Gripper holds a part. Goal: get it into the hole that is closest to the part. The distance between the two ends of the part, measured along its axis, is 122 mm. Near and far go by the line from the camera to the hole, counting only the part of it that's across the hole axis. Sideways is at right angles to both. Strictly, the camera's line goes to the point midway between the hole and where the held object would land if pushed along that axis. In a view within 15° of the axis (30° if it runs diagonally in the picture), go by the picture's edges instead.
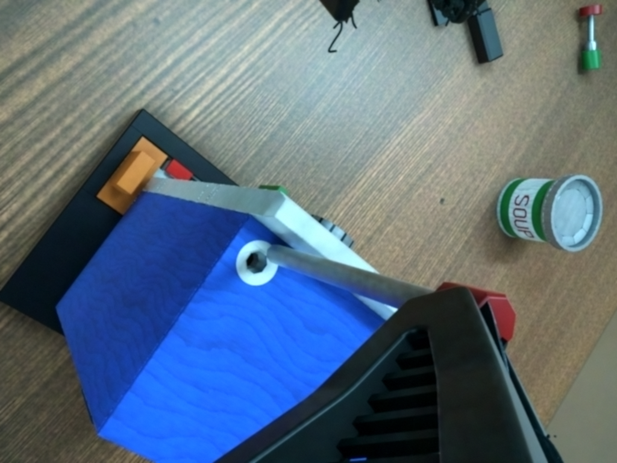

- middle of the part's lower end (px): (270, 252)
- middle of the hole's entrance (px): (257, 262)
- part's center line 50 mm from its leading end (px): (329, 271)
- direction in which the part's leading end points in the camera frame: [-0.44, -0.09, 0.89]
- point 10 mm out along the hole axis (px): (267, 267)
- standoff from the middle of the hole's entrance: 1.9 mm
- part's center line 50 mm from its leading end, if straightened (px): (334, 274)
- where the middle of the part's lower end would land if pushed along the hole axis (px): (268, 251)

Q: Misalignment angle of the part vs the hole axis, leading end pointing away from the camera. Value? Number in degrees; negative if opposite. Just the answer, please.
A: +2

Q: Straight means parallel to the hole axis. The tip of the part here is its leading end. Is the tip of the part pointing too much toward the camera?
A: No

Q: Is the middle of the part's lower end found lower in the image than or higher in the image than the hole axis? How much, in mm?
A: higher, 5.7 mm

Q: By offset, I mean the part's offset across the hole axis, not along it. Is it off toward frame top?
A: Yes

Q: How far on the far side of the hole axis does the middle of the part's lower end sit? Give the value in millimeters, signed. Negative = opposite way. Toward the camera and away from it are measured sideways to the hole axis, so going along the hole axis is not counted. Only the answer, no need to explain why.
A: +2.6
